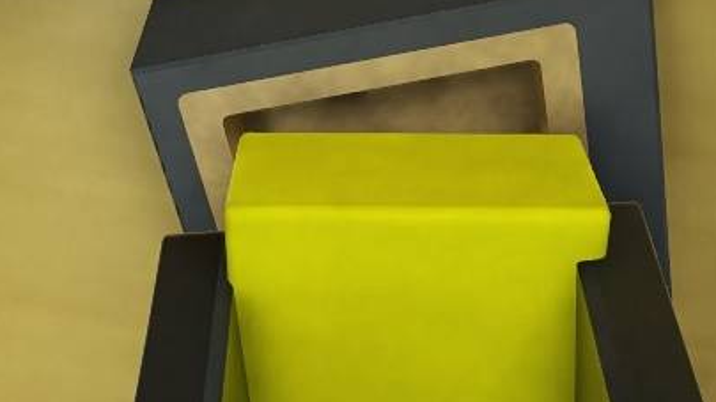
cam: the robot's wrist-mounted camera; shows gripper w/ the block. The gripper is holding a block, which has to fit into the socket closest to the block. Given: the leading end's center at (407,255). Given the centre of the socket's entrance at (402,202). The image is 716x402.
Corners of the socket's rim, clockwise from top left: (220,116), (540,58), (567,279), (282,327)
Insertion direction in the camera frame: [-0.03, -0.58, 0.81]
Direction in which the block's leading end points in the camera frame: [-0.02, -0.50, 0.87]
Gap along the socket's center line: 11.2 mm
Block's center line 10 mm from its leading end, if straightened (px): (411,315)
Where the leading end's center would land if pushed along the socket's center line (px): (402,197)

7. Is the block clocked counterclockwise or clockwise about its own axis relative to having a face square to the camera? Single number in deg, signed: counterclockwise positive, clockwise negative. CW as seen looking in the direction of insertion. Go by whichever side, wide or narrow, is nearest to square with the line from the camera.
-5

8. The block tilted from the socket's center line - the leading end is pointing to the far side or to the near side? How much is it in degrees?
Far side, 6°

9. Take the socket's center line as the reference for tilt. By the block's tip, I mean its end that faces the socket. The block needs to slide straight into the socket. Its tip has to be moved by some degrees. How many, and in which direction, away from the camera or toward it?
6 degrees, toward the camera.

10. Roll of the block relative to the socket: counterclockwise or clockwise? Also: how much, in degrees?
Clockwise, 12°

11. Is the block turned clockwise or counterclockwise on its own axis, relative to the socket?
Clockwise

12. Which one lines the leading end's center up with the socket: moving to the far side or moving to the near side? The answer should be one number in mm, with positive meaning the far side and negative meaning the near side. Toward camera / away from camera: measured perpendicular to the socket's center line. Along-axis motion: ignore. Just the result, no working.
0.5

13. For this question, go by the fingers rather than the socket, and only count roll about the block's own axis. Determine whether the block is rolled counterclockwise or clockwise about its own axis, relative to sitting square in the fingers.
Clockwise
